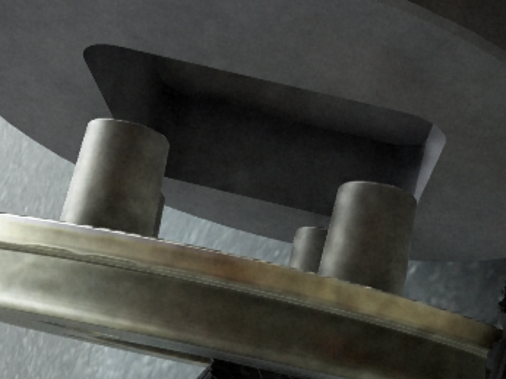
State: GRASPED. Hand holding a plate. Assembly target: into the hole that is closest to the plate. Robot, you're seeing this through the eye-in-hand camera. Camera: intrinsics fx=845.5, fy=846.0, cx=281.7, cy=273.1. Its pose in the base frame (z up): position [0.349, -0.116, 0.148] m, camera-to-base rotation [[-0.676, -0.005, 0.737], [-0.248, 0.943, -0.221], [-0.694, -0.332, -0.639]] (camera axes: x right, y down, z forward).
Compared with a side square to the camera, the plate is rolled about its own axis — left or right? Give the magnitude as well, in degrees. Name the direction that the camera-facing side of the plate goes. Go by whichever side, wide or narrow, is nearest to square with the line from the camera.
3° right
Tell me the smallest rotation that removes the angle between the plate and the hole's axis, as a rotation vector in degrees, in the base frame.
[5, 0, 1]
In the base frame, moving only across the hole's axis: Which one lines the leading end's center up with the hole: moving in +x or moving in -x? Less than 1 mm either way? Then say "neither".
-x
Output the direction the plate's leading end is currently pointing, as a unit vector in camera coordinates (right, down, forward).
[0.20, -0.97, 0.15]
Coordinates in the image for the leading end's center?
(242, 190)
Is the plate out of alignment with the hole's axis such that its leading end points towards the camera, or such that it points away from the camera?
Towards
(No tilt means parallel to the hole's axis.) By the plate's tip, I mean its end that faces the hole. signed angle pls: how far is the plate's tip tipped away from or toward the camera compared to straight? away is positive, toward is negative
-4°
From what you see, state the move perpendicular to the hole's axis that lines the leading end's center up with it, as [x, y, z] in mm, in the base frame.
[-5.9, 0.0, 1.9]
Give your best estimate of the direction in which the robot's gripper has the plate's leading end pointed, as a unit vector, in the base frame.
[-0.02, -1.00, 0.09]
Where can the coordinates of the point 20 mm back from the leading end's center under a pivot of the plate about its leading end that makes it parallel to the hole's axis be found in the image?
(211, 300)
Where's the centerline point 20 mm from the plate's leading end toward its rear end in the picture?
(218, 302)
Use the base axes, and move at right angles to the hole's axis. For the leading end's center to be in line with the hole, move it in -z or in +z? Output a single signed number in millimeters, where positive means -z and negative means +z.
-1.9
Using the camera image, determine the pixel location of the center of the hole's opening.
(266, 152)
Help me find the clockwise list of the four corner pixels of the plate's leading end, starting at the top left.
(85, 109), (428, 193), (349, 245), (104, 188)
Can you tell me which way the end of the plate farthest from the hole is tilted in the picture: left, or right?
Right
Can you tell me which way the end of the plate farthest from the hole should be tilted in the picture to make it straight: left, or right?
Left
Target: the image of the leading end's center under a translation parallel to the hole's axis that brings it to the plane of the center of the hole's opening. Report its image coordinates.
(251, 159)
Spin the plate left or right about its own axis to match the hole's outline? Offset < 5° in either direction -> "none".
Left
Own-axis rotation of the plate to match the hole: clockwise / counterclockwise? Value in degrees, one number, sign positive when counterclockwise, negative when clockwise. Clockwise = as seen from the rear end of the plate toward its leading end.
11
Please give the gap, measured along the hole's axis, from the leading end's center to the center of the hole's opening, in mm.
5.8
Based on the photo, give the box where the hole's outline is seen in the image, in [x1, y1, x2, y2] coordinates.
[72, 35, 454, 234]
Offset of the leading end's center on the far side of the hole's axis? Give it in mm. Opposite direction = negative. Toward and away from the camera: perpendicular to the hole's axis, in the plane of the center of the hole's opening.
5.8
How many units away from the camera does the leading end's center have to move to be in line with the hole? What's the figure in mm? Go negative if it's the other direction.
-5.8
